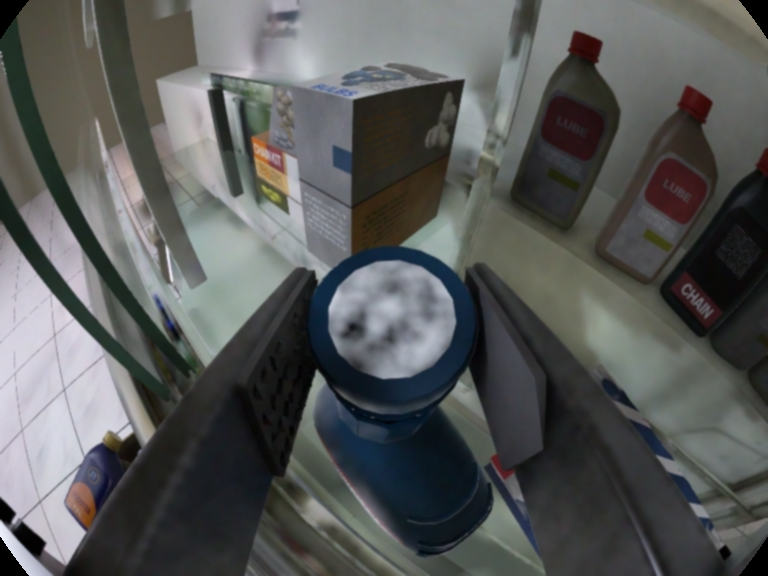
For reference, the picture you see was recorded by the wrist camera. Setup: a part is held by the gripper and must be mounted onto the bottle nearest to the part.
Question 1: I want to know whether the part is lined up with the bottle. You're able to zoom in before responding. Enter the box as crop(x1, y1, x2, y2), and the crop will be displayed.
crop(300, 250, 520, 470)
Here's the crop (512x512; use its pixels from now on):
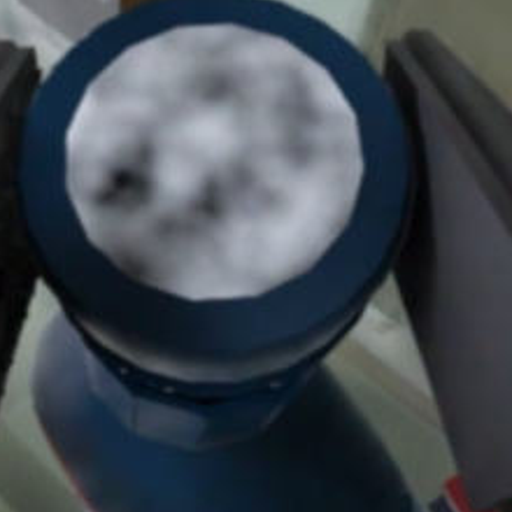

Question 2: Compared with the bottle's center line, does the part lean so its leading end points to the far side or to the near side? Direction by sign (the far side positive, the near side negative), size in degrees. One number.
13

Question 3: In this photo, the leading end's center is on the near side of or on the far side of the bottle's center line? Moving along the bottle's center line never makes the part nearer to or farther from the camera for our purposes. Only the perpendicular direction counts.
far side

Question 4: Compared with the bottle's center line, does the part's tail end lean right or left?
left

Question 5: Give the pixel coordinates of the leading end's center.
(214, 228)

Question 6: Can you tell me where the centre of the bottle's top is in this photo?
(206, 285)

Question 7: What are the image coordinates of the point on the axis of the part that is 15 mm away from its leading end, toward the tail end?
(213, 188)

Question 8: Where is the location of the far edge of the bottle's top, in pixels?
(227, 175)

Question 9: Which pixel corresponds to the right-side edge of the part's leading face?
(379, 254)

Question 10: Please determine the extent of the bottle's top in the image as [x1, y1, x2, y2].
[72, 173, 337, 412]

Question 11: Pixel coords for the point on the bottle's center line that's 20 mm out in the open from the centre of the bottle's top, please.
(221, 209)

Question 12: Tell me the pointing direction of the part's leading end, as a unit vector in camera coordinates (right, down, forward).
[0.02, 0.46, 0.89]

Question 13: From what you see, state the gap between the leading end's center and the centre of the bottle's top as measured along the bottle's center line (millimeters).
10

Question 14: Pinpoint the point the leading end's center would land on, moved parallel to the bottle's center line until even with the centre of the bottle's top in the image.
(207, 263)

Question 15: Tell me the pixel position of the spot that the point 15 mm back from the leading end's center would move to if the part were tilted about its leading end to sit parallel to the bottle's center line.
(226, 160)
